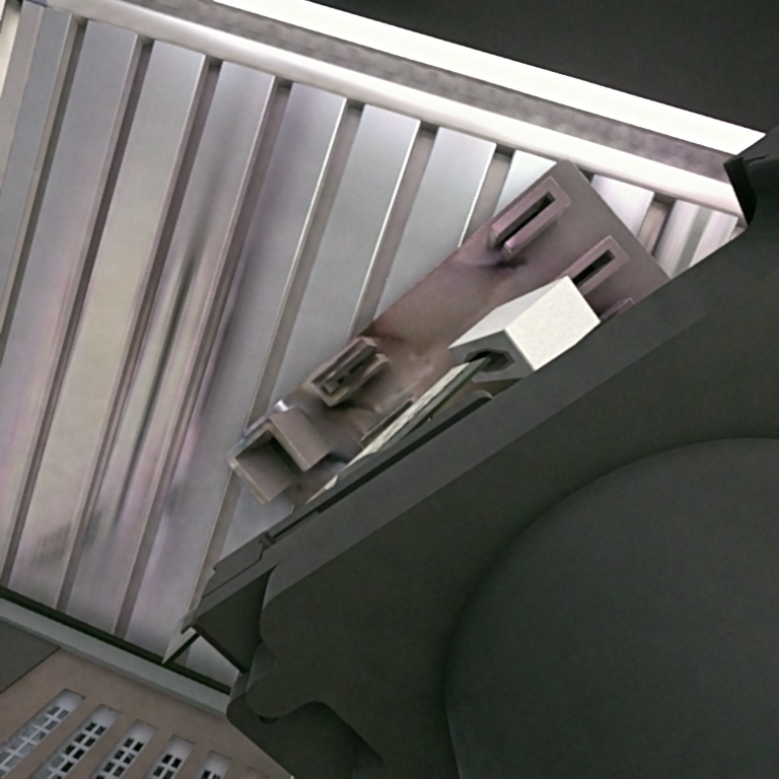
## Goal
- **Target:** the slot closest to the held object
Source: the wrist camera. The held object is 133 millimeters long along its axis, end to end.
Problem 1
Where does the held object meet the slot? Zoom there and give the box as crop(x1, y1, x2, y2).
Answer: crop(360, 250, 570, 460)
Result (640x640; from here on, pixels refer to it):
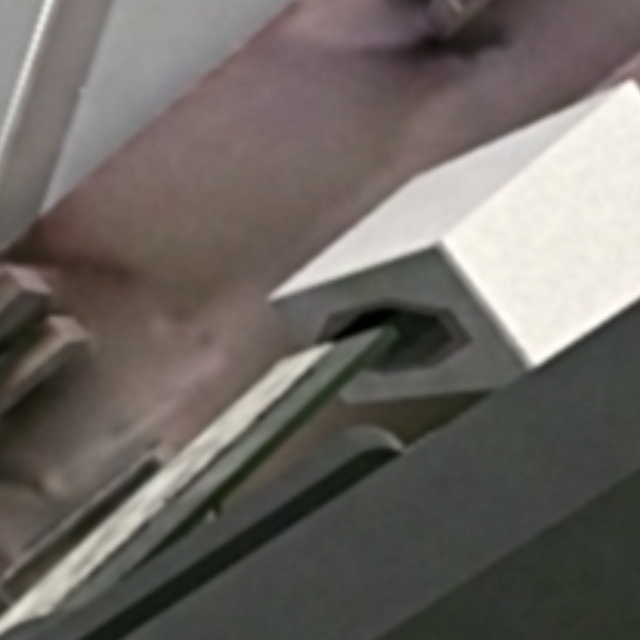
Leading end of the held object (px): (332, 350)
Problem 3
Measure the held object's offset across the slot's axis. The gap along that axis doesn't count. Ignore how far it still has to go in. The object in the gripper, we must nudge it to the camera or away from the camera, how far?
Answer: Away from the camera, 11.1 mm.
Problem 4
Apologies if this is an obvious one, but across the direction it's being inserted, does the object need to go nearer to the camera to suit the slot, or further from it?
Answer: further
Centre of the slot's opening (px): (383, 338)
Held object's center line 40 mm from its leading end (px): (103, 563)
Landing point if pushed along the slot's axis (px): (392, 300)
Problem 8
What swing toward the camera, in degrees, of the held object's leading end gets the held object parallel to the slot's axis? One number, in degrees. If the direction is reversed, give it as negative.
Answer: 6.4
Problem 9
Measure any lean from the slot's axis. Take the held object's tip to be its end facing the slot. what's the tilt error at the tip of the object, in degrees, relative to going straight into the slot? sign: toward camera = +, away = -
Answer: -6.4°
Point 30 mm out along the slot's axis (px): (215, 480)
